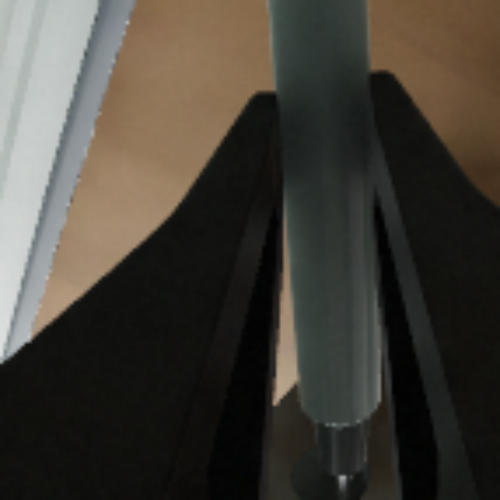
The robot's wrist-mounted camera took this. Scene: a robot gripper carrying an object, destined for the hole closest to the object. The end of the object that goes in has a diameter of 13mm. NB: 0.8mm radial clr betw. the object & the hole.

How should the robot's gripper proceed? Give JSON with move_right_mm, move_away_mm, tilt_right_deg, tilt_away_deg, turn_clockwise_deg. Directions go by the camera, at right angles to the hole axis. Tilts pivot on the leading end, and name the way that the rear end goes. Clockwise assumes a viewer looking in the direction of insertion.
{"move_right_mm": -2.4, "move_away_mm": 4.7, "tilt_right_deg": -1, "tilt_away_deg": -19, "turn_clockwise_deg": 0}
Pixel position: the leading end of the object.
[344, 488]
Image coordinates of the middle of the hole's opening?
[330, 476]
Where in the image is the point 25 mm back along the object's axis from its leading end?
[339, 395]
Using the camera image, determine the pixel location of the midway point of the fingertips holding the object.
[324, 114]
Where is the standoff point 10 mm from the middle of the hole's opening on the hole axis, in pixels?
[328, 456]
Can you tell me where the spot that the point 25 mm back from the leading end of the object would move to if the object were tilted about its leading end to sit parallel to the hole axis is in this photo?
[341, 434]
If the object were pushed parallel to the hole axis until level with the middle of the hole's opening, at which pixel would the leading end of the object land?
[344, 496]
